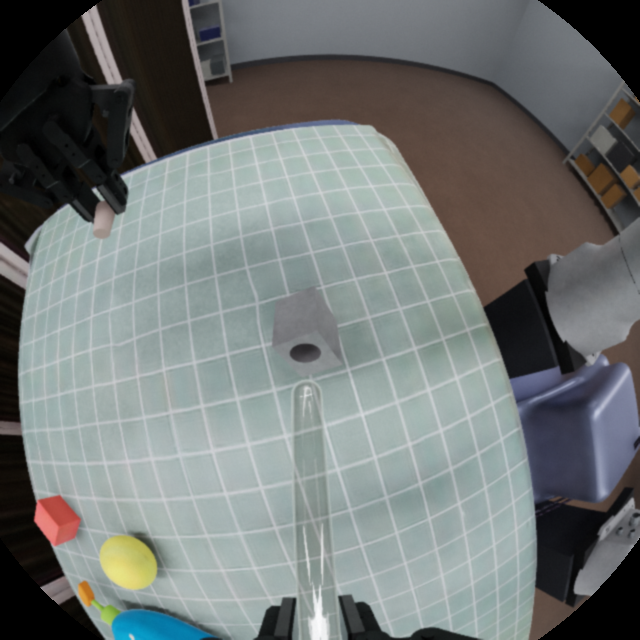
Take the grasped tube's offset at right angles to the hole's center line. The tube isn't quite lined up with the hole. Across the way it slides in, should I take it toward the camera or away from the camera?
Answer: toward
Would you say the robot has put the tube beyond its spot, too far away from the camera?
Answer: Yes
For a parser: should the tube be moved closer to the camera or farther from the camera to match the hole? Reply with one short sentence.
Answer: It should be moved closer to the camera.
